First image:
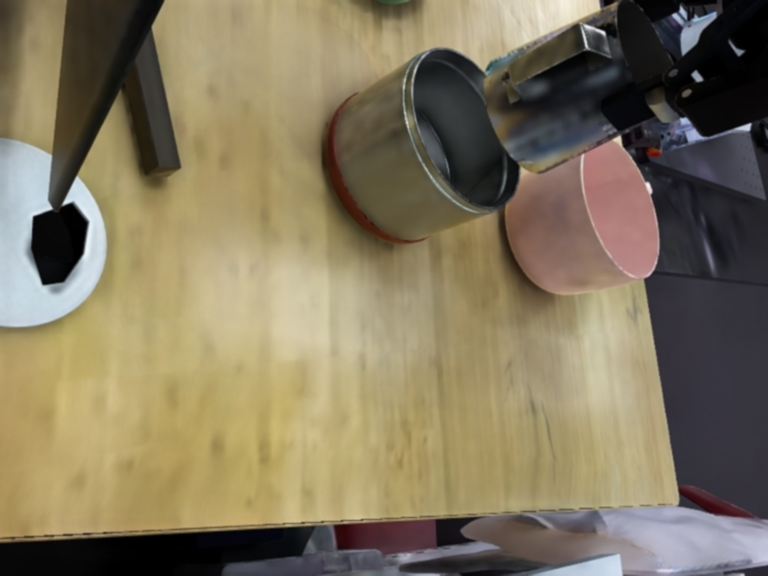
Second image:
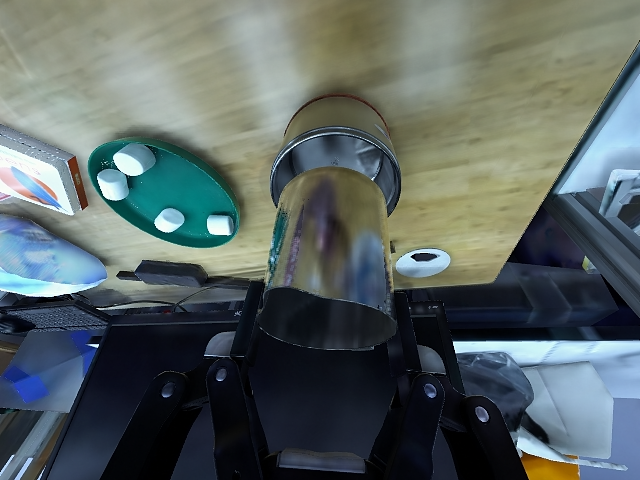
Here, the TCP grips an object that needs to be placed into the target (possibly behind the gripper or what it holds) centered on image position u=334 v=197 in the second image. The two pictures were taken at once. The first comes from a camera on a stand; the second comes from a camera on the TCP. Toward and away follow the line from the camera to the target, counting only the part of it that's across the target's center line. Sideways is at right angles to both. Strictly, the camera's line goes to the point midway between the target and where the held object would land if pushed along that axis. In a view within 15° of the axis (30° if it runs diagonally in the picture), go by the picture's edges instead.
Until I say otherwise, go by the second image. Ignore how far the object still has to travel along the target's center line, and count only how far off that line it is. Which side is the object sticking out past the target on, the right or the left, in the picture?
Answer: left

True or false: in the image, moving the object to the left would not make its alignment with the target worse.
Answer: False

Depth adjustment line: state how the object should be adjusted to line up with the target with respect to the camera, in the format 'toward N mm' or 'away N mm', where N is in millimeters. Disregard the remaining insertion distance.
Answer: away 10.9 mm

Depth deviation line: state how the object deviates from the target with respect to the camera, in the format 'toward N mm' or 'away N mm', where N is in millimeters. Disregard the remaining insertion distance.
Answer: toward 10.9 mm
